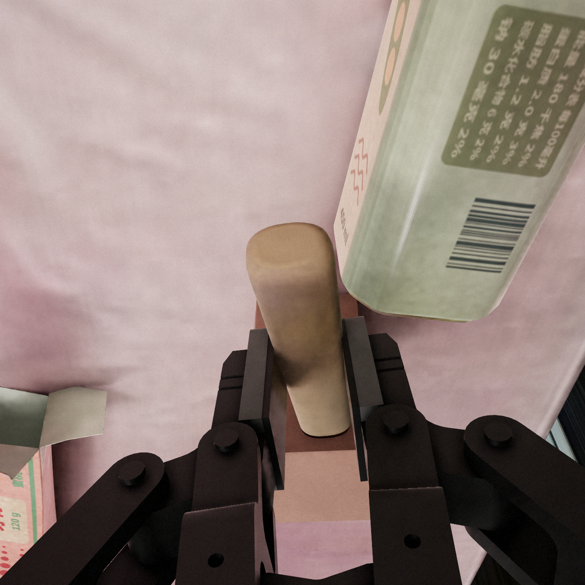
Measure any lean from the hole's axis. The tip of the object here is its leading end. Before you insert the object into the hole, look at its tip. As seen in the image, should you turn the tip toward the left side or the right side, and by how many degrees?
The left side, 2.8 degrees
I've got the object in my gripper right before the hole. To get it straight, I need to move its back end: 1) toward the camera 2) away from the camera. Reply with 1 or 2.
2
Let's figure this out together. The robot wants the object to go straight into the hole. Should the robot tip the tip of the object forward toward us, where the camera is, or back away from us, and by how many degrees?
Forward toward us, 17.2 degrees.
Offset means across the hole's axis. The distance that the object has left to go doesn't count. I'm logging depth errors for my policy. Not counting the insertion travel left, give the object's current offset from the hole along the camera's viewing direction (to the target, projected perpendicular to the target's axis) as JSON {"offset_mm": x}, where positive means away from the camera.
{"offset_mm": -10.7}
